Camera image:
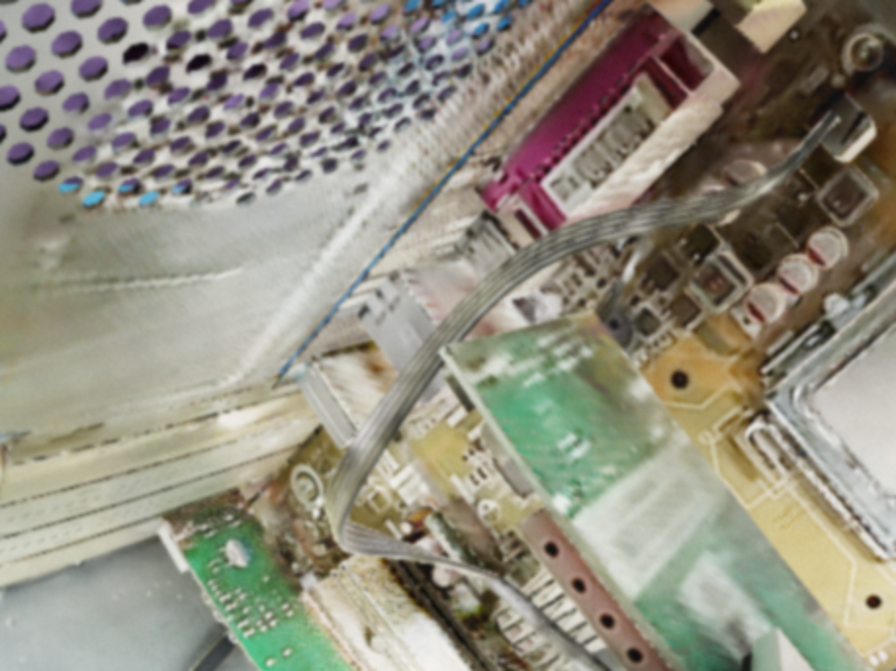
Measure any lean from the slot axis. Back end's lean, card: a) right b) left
b

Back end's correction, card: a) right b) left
a

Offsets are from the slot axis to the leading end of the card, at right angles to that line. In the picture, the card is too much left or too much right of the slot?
Too much right

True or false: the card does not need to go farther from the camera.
True

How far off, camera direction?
16.5 mm too far from the camera.

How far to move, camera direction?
16.5 mm toward the camera.
